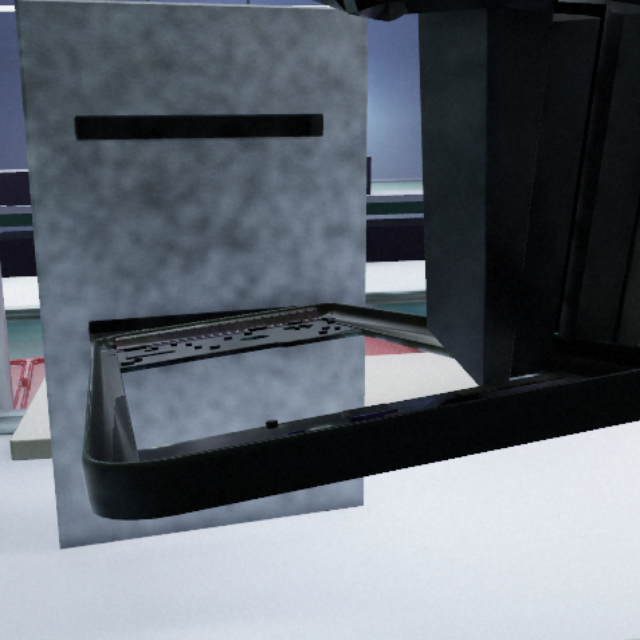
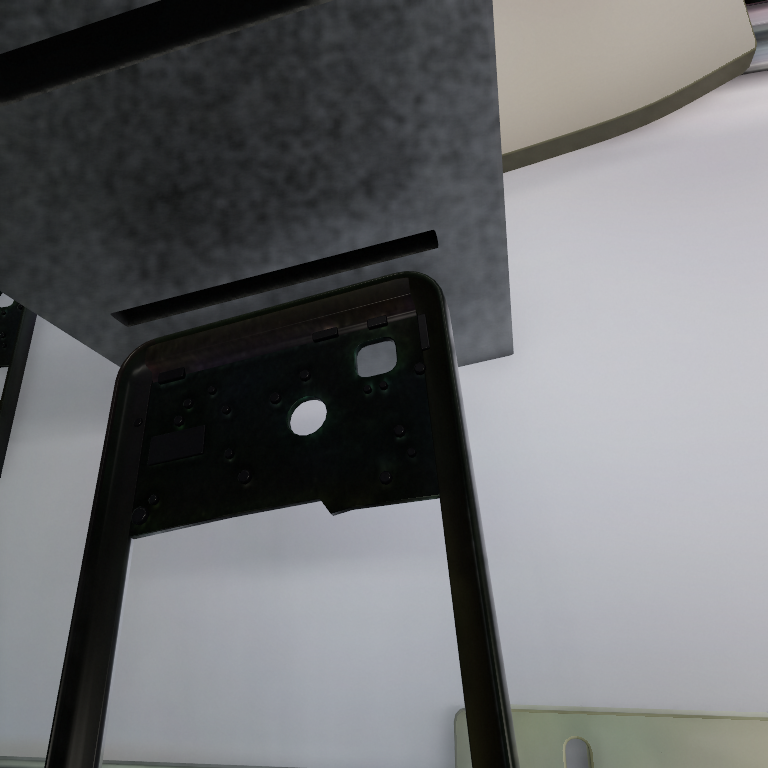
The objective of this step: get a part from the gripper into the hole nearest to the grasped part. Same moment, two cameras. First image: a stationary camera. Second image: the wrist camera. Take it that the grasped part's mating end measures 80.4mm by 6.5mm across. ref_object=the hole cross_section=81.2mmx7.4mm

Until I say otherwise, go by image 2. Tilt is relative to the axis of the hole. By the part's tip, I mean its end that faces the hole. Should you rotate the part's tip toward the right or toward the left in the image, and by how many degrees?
Toward the left, 5°
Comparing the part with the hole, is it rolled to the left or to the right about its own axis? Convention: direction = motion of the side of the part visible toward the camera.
left
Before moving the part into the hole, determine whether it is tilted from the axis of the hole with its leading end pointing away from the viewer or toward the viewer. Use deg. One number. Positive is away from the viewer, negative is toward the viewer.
+7
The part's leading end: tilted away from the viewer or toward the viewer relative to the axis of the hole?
away
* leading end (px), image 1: (216, 328)
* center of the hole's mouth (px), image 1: (211, 323)
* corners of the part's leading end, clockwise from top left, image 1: (106, 335), (317, 303), (320, 322), (110, 355)
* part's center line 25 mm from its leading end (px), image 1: (228, 334)
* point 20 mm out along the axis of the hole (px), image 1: (223, 336)
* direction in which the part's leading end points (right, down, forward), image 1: [-0.22, -0.06, 0.97]
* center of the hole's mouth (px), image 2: (271, 281)
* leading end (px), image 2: (274, 313)
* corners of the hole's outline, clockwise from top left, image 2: (109, 313), (435, 229), (439, 247), (127, 327)
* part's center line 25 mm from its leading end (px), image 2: (272, 407)
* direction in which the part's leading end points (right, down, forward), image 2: [-0.07, -0.85, 0.52]
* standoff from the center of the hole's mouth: 9.0 mm
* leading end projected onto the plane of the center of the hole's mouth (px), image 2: (271, 281)
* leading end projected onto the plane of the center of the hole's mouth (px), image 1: (211, 322)
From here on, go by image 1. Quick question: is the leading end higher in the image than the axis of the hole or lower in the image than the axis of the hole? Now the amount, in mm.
0.0 mm
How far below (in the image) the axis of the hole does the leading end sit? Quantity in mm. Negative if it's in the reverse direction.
0.0
